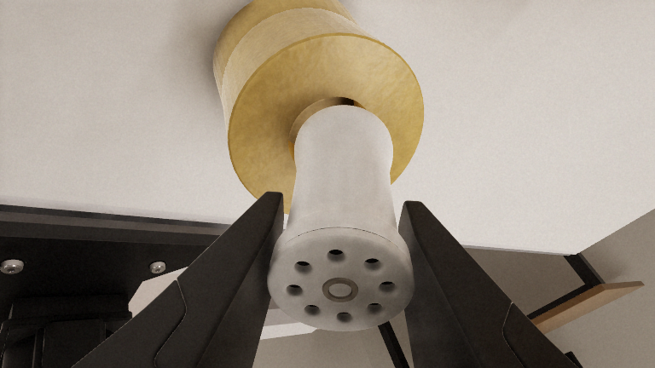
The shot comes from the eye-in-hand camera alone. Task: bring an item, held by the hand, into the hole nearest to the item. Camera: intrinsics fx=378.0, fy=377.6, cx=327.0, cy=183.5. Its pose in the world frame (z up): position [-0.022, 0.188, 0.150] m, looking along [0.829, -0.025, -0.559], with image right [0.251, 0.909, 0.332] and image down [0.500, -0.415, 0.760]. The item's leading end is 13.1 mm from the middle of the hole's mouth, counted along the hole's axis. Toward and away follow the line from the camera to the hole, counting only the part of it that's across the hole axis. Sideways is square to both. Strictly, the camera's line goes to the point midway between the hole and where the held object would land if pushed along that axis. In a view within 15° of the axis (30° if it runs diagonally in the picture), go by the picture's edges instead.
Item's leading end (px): (343, 147)
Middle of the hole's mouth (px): (332, 139)
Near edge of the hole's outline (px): (310, 104)
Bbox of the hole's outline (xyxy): [288, 96, 373, 176]
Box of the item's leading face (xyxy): [296, 103, 391, 185]
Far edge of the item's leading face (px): (362, 182)
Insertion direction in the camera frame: [-0.27, -0.55, 0.79]
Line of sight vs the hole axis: 32°
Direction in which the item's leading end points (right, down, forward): [0.05, -0.59, 0.81]
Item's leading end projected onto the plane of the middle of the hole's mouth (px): (332, 129)
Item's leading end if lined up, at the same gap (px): (343, 157)
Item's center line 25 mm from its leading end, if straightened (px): (372, 192)

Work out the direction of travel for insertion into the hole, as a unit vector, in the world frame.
[0.31, -0.03, -0.95]

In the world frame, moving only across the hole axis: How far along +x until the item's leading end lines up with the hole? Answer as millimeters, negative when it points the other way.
+3.4

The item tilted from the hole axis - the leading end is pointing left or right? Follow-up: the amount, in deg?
Right, 16°

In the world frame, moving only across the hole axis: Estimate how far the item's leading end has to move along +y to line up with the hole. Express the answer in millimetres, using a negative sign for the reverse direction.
-1.3

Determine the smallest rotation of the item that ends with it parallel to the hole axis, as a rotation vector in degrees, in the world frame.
[-16, 6, -6]

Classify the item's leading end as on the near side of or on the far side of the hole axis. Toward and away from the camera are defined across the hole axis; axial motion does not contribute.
Near side

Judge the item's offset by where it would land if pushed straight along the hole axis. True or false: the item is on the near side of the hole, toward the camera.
True
